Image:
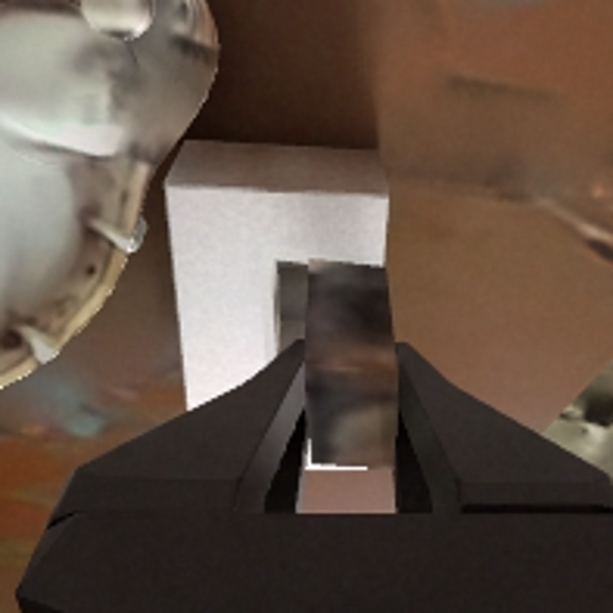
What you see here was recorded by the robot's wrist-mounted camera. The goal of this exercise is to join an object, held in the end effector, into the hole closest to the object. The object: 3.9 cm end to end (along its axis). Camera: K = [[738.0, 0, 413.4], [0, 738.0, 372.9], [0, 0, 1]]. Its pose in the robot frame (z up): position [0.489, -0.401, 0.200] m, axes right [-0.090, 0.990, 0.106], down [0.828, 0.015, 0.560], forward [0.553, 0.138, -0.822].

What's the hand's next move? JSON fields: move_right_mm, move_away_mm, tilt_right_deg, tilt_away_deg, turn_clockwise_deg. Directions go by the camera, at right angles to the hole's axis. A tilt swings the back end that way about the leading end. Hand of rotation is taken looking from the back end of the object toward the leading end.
{"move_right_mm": -7.6, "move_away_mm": 8.8, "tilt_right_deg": 0, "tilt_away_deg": 2, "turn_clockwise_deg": 0}
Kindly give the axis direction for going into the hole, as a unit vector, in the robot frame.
[0.00, 0.00, -1.00]
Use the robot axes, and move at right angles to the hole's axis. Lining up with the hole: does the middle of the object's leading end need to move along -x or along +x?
+x
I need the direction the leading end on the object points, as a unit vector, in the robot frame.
[0.03, 0.00, -1.00]
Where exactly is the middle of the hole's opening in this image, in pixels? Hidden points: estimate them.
[315, 318]
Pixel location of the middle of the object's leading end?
[347, 314]
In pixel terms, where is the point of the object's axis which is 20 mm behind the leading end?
[350, 358]
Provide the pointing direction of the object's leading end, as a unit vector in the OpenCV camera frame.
[-0.11, -0.53, 0.84]
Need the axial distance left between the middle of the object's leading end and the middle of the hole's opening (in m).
0.0138
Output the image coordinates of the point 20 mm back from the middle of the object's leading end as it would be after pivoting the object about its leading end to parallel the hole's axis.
[350, 360]
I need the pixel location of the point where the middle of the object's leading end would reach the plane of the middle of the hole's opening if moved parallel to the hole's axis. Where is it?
[345, 287]
